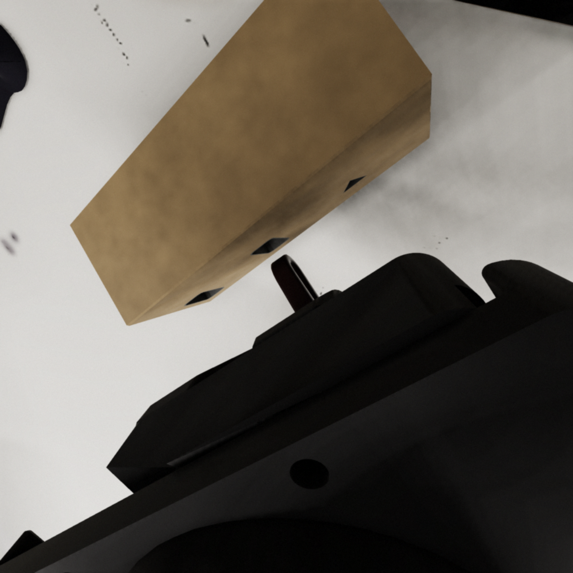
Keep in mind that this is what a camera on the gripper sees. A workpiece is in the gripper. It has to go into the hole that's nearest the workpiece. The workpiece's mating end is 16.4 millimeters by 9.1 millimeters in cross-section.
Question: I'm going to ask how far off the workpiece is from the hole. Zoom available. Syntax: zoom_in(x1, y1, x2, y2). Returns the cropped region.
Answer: zoom_in(230, 210, 330, 310)
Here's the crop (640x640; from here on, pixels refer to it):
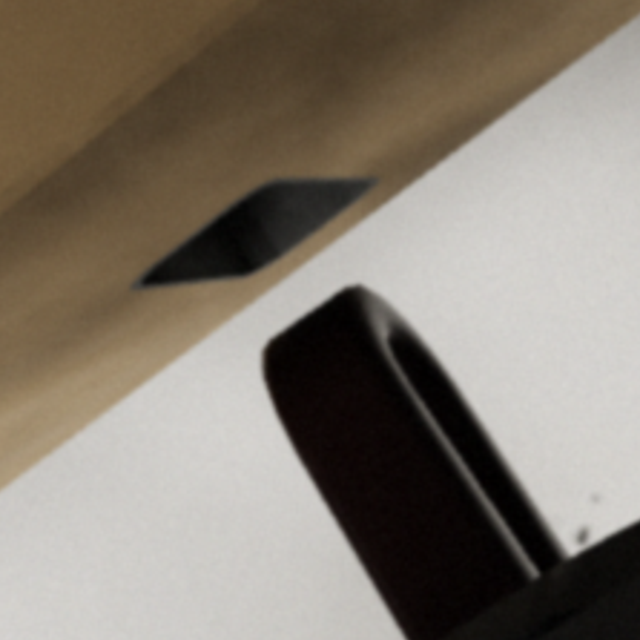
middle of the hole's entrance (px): (260, 231)
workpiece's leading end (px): (312, 310)
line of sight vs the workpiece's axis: 79 deg
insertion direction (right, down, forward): [-0.53, -0.84, 0.09]
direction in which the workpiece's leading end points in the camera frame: [-0.52, -0.84, 0.11]
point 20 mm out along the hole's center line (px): (423, 491)
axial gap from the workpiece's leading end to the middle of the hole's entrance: 6.5 mm
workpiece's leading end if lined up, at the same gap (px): (313, 315)
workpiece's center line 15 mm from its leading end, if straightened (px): (437, 508)
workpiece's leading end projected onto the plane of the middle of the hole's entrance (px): (258, 224)
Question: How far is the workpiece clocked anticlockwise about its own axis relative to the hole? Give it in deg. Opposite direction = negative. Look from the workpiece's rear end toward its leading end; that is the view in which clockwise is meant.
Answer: -8
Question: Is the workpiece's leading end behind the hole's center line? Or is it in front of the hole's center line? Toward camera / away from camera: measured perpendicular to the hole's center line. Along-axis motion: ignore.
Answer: in front
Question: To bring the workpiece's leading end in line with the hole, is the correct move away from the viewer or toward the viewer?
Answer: away
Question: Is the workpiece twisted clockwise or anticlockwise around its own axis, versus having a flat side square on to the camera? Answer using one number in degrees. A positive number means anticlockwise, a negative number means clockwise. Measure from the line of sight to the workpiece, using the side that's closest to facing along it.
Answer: +14
